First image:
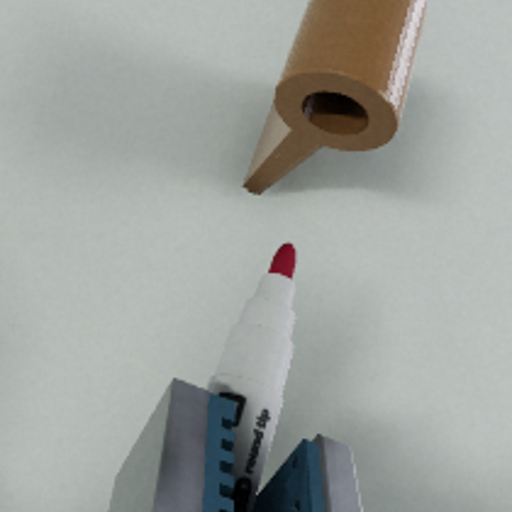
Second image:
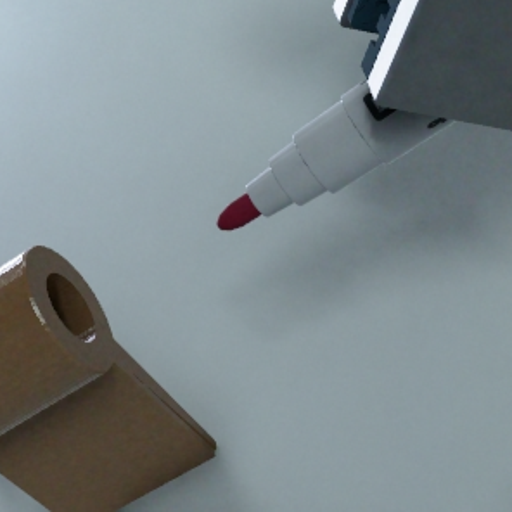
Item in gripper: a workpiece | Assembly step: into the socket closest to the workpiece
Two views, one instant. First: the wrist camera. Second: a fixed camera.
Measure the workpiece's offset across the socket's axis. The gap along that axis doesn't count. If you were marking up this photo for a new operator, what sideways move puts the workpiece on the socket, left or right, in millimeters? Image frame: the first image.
Right, 0.8 mm
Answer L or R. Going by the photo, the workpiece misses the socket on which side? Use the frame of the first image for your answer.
L
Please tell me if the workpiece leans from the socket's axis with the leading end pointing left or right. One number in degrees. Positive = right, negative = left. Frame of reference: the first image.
-1
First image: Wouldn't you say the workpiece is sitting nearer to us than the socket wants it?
No
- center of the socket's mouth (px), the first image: (335, 113)
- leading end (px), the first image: (289, 243)
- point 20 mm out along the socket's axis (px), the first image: (307, 202)
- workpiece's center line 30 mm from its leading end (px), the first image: (240, 407)
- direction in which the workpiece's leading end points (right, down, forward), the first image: [0.28, -0.93, 0.23]
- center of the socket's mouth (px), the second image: (71, 307)
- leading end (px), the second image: (218, 226)
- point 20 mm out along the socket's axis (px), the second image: (170, 245)
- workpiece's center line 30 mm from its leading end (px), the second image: (382, 118)
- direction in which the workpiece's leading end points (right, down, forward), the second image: [-0.76, 0.54, 0.35]
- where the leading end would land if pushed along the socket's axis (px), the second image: (78, 314)
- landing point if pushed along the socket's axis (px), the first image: (329, 117)
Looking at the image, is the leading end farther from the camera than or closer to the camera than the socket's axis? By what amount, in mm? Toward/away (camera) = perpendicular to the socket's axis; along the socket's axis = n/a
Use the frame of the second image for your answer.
farther, 0.8 mm
